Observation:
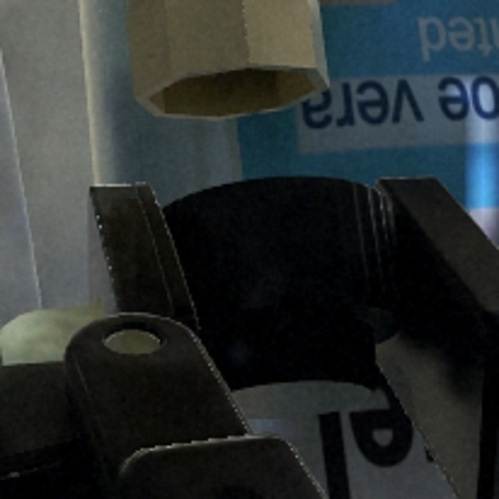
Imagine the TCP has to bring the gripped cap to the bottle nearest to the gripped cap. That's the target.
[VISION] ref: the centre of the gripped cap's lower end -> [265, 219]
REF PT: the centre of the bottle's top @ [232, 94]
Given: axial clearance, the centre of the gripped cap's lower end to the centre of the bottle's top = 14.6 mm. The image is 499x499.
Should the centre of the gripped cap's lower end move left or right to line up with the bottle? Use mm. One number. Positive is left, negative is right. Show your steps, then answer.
Leading end at [265, 219], bottle at [232, 94]
Gap along the axis ≈ 14.6 mm
Pushed straight on, it lands at [251, 95]
Its miss has a component of 19.1 px right
Scale that way ≈ 8.92 px/mm
Offset = 19.1 / 8.92 = 2.1 mm
Answer: +2.1
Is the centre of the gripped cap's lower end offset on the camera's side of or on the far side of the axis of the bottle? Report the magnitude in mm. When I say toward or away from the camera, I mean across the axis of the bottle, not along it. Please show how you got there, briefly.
Leading end at [265, 219], bottle at [232, 94]
Gap along the axis ≈ 14.6 mm
Pushed straight on, it lands at [251, 95]
Its miss has a component of 3.2 px away from the camera
Scale that way ≈ 2.43 px/mm
Offset = 3.2 / 2.43 = 1.3 mm
Answer: 1.3 mm to the far side
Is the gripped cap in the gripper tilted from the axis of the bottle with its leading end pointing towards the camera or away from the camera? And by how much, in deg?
8° away
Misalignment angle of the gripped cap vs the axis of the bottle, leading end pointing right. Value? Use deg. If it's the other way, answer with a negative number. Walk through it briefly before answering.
Leading end at [265, 219]
20 mm back along its center line: [288, 395]
If it were straight, that would be at [285, 399]
The difference has a component of 3.3 px right
At about 9.51 px/mm, that's 3.3 / 9.51 = 0.3 mm
Its back end leans asin(0.3 / 20) = 1° that way, so its leading end points left
Answer: -1
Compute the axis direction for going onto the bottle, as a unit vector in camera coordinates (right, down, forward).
[-0.05, -0.96, 0.26]
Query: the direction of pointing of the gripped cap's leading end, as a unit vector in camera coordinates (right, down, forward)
[-0.04, -0.92, 0.40]
